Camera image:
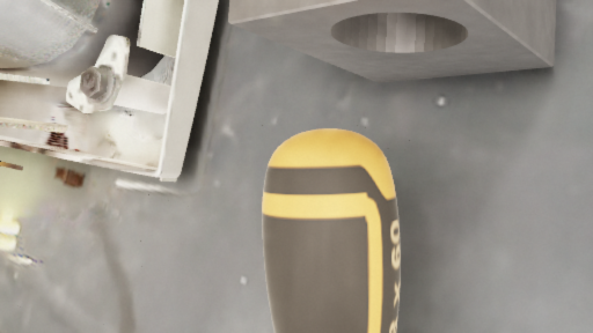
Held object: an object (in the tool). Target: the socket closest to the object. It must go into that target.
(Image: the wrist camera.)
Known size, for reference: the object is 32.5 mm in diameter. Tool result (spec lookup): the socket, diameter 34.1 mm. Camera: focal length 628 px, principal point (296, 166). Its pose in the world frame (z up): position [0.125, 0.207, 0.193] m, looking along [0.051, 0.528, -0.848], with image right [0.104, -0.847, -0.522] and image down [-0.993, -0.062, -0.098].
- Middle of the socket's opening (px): (398, 34)
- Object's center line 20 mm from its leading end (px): (328, 213)
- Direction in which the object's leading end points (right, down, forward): [-0.03, -1.00, -0.05]
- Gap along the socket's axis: 0.0258 m
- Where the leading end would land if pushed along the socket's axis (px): (332, 21)
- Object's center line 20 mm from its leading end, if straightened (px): (320, 213)

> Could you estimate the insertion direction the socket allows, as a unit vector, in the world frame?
[1.00, 0.05, 0.00]

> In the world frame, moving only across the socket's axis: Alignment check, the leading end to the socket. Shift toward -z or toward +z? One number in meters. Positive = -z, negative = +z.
0.0150

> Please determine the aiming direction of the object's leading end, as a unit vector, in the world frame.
[0.99, 0.06, 0.16]

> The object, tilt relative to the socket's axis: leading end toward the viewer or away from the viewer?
Toward

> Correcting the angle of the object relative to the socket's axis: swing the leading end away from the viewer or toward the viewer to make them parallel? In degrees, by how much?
8° away

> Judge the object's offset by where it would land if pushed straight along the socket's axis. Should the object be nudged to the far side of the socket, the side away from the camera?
Yes

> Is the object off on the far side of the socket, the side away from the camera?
No

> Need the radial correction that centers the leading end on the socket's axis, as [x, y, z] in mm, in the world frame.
[0.5, -10.6, -15.0]
